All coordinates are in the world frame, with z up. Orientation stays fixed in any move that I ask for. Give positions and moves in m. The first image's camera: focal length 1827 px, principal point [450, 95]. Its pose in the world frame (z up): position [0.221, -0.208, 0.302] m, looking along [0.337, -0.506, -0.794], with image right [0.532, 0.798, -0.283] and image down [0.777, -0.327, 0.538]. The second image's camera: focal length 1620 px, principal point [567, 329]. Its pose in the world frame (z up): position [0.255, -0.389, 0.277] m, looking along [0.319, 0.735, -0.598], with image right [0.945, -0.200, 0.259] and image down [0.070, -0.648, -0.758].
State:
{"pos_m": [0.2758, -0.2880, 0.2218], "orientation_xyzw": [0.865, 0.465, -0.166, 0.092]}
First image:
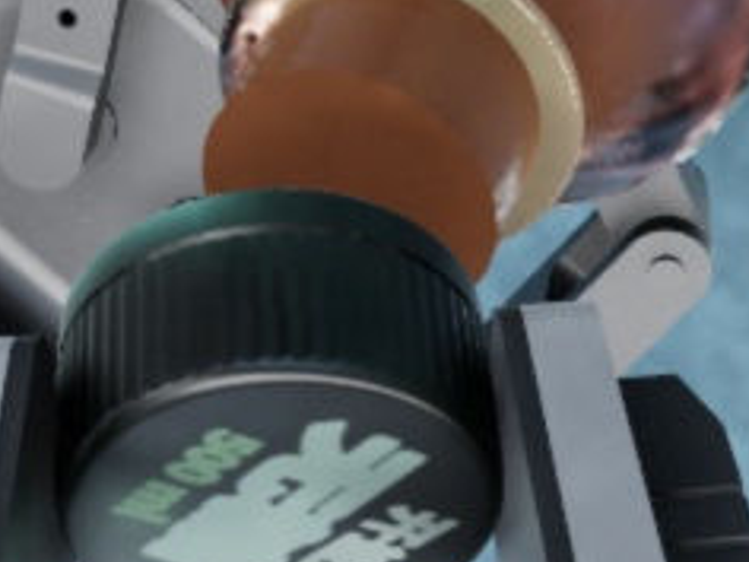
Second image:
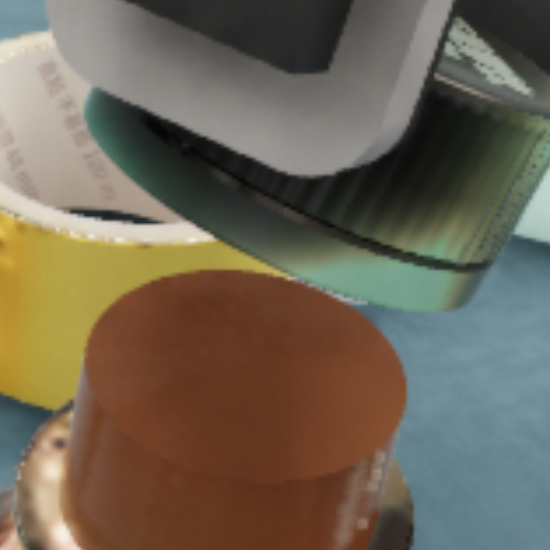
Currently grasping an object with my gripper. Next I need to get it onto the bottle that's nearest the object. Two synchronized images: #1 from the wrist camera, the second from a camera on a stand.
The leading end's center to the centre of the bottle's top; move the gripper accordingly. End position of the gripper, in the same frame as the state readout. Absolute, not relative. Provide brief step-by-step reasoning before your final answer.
Now at [0.2758, -0.2880, 0.2218]
Move by [-0.0003, 0.0000, -0.0165]
x: 0.2758 - 0.0003 = 0.2755
y: -0.2880 + 0.0000 = -0.2880
z: 0.2218 - 0.0165 = 0.2053
=> [0.2755, -0.2880, 0.2053]

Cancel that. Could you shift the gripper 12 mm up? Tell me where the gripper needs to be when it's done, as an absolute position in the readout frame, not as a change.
[0.2758, -0.2880, 0.2338]
